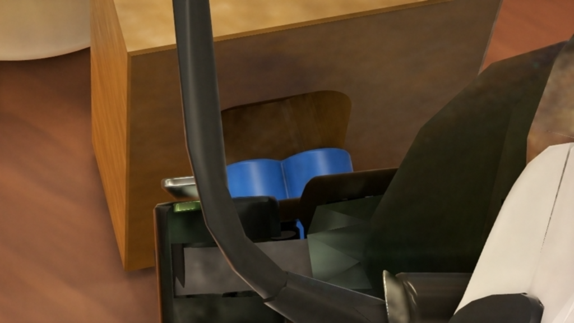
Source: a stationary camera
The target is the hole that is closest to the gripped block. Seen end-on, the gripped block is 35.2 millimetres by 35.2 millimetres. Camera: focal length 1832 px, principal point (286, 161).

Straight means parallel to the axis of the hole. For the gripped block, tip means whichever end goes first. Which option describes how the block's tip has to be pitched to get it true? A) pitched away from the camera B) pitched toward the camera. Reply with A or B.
A

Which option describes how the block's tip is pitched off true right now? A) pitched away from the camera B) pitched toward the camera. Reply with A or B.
B

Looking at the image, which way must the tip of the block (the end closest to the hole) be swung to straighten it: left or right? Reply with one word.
left

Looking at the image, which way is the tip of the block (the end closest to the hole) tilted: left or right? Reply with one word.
right

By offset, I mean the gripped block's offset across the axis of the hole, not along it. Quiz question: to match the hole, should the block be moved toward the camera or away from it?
Toward it

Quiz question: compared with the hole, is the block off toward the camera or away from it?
Away from it

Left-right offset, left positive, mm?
1.0 mm

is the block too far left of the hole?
yes

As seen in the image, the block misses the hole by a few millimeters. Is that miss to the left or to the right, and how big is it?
To the left, 1.0 mm
